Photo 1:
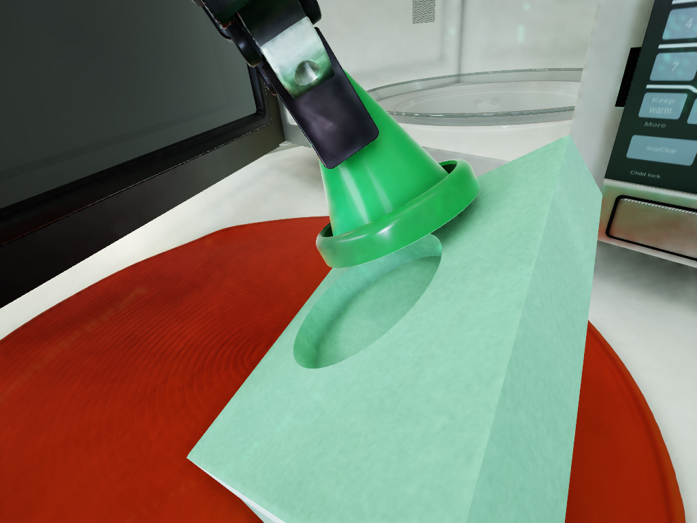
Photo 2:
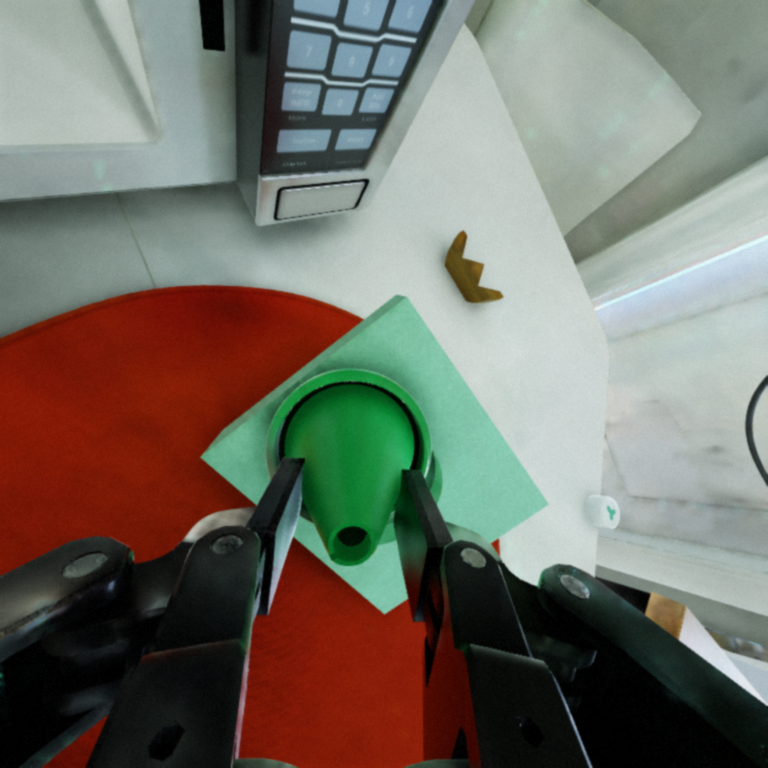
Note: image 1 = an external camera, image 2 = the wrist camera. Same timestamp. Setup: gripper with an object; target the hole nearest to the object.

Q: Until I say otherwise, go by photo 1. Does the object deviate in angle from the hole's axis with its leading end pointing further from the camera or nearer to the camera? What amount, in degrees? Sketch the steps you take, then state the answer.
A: If it were straight, the object would be seen about 73° from end-on
It's seen about 76° from end-on
Its tail end leans 76 - 73 = 3° further from the camera, so its leading end points nearer to the camera
Answer: 3° nearer
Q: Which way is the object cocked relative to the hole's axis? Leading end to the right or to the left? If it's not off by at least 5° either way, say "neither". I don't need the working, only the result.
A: left
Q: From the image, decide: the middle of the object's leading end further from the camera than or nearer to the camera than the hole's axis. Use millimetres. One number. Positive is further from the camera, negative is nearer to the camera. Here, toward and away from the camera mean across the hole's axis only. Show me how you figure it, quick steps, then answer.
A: Photo 1: leading end at [398, 222], hole at [362, 293]
Photo 2: leading end at [350, 445], hole at [373, 489]
Let g be the gap along the axis, d the offset away from photo 1's camera, and s the offset to the right in photo 1
s ≈ 29.8 mm
In photo 1 it looks 12.3 mm out along the axis: 0.93 g + 0.37 d - 0.04 s = 12.3
In photo 2 it looks -7.3 mm across the axis (right is positive): -0.98 d + 0.22 s = -7.3
Solving: g = 8.9 mm, d = 14.1 mm
Answer: 14.1
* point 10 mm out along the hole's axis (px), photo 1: [346, 275]
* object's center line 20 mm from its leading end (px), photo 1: [376, 180]
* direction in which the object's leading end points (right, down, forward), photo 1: [0.48, 0.84, 0.26]
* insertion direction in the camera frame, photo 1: [0.63, 0.73, 0.28]
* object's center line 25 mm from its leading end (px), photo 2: [351, 467]
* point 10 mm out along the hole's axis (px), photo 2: [375, 502]
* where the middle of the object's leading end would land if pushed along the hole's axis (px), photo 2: [350, 436]
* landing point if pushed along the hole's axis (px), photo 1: [410, 238]
